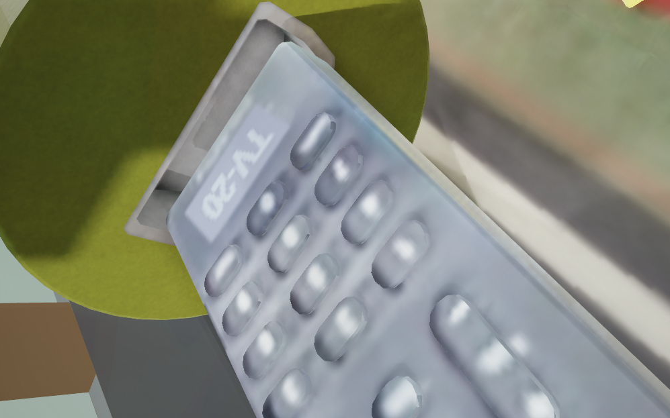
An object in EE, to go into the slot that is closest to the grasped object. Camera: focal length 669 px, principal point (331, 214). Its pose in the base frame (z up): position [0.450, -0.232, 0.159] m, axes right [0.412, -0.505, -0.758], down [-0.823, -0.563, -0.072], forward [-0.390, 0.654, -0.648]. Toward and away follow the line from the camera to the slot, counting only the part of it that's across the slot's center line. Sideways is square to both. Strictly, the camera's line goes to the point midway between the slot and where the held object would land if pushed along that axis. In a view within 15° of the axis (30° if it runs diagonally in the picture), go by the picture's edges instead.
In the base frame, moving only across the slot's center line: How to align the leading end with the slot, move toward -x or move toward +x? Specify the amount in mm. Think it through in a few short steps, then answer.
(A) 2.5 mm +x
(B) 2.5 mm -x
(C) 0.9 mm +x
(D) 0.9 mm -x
Move to the right ≈ -1.9 mm, along [0.84, 0.00, -0.55]
Move away from the viewer ≈ 1.7 mm, along [-0.55, 0.00, -0.84]
x: -1.9 × 0.84 + 1.7 × -0.55 = -2.5 mm
So: B

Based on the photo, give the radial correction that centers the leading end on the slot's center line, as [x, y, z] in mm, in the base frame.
[-2.5, 0.0, -0.4]

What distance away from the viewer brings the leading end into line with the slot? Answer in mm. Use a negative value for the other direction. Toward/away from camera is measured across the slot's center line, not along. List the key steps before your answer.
Leading end at (258, 149), slot at (240, 142)
Gap along the axis ≈ 7.1 mm
Pushed straight in, it lands at (243, 131)
Its miss has a component of 6.8 px toward the viewer
Scale that way ≈ 3.88 px/mm
Offset = 6.8 / 3.88 = 1.8 mm
So: 1.8

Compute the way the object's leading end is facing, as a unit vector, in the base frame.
[0.04, 1.00, -0.06]

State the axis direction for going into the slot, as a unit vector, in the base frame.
[0.00, 1.00, 0.00]

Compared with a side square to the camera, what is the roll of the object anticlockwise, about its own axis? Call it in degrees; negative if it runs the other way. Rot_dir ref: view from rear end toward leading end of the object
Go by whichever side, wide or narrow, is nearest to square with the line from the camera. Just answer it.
26

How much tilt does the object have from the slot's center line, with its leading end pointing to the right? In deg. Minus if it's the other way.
4

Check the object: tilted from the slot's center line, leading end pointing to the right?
yes

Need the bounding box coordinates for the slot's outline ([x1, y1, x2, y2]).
[138, 21, 323, 235]

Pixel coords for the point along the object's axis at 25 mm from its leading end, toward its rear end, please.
(313, 226)

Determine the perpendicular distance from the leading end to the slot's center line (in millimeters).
2.6

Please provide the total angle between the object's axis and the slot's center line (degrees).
4
